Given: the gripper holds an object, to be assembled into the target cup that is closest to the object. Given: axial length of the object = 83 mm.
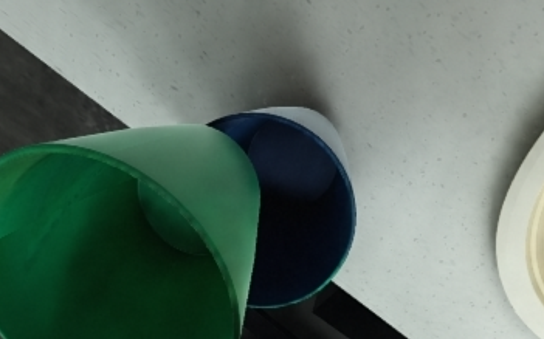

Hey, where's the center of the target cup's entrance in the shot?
(251, 223)
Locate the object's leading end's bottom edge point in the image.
(196, 254)
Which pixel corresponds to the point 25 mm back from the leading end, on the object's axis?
(173, 220)
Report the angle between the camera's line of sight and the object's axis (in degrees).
27.6
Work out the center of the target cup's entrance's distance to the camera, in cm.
18.7 cm
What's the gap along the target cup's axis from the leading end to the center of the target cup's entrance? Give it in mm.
2 mm
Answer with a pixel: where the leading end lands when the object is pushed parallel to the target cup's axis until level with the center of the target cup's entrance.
(198, 193)
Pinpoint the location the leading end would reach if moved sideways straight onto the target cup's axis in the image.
(249, 225)
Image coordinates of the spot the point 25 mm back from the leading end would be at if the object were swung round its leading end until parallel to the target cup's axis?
(171, 220)
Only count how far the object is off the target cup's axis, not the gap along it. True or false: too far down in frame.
False
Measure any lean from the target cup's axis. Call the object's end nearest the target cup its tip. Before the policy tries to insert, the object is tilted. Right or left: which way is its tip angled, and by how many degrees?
Left, 1.5 degrees
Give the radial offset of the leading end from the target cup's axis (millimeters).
24
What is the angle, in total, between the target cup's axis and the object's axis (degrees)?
1.5
